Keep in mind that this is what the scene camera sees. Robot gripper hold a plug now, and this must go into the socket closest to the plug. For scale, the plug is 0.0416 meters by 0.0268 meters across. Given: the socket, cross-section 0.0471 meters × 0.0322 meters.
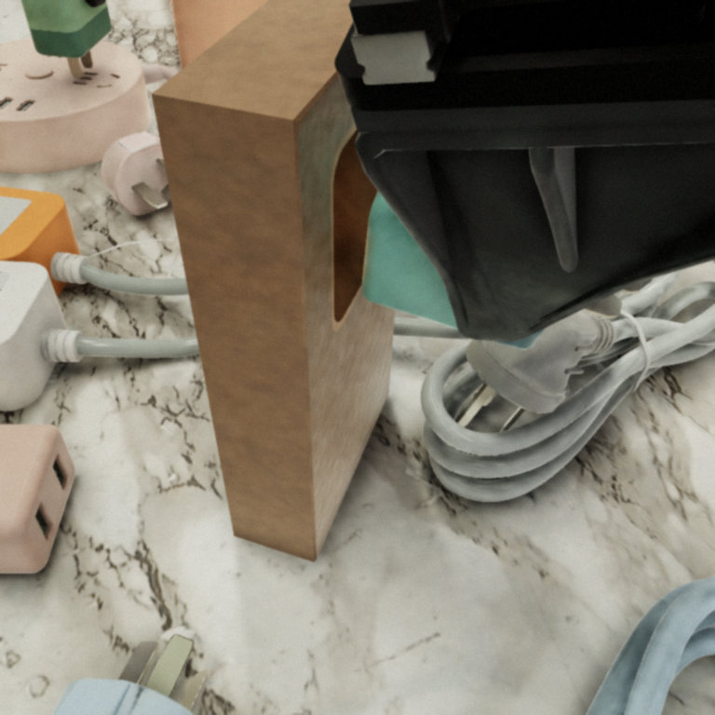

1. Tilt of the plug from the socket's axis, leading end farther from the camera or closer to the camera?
Closer

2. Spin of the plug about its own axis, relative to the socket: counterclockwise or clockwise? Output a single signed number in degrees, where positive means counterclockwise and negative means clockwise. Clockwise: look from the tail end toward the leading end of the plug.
21

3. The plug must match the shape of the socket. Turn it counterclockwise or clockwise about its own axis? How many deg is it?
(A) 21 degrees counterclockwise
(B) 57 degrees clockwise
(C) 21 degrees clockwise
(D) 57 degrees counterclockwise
C

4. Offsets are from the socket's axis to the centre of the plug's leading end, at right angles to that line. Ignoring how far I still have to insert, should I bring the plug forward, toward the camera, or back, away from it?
I should bring it forward.

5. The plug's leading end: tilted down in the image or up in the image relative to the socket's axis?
Up

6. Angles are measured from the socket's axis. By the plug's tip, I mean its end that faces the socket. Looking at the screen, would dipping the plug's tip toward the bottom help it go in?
Yes

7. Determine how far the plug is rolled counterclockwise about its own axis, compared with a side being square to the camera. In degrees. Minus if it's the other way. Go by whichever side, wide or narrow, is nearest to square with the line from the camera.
-33
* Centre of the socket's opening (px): [357, 218]
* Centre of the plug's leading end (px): [378, 219]
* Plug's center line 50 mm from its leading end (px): [580, 282]
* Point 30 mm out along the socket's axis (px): [481, 244]
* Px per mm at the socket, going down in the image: 4.3
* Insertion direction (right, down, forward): [-0.94, -0.24, 0.22]
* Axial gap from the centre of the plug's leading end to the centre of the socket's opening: 4 mm
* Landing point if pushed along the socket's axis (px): [360, 216]
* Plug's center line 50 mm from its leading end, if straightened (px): [589, 264]
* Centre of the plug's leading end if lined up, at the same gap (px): [374, 221]
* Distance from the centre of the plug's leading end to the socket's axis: 3 mm
